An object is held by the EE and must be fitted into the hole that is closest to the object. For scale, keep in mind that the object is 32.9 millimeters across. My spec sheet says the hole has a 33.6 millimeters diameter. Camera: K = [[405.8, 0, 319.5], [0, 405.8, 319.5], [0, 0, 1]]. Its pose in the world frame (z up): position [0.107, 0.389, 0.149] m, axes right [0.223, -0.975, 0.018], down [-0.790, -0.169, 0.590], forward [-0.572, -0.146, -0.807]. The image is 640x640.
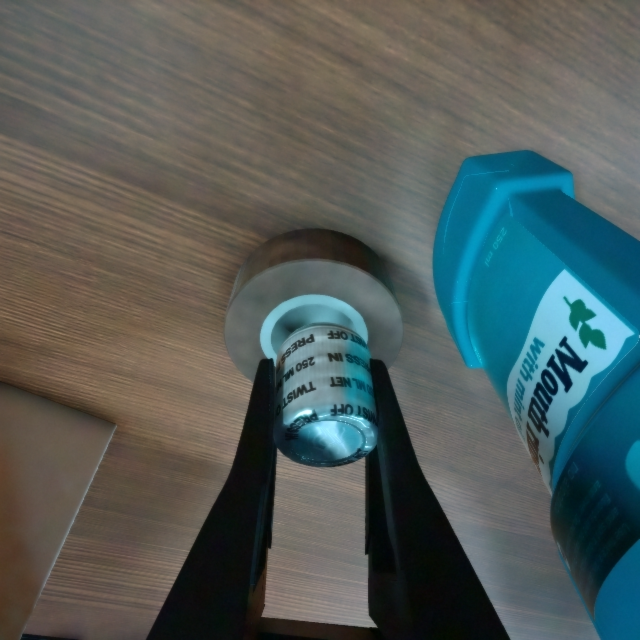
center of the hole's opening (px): [314, 339]
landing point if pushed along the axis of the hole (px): [322, 330]
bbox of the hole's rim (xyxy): [270, 304, 357, 371]
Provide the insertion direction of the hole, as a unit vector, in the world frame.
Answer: [0.00, 0.00, -1.00]
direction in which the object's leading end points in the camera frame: [-0.02, -0.65, 0.76]
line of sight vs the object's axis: 45°
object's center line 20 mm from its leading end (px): [324, 397]
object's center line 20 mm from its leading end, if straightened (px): [324, 393]
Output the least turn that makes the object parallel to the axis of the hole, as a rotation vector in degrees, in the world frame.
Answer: [-1, 5, 0]
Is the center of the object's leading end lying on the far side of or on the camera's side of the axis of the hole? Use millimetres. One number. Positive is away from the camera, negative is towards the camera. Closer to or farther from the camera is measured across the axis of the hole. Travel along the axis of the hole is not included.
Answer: -4.6
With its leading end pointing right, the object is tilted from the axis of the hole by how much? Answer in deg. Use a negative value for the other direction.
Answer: 0
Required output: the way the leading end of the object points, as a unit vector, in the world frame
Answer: [0.08, 0.02, -1.00]
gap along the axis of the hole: 13.1 mm
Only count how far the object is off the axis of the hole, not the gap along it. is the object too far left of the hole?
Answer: no
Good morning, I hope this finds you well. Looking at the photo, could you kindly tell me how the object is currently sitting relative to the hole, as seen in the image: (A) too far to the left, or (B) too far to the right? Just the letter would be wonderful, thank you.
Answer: B
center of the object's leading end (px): [323, 352]
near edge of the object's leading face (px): [322, 319]
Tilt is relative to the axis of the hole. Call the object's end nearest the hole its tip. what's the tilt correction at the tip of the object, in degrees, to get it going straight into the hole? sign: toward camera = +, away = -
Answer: -5°
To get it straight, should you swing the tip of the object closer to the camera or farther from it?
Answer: farther
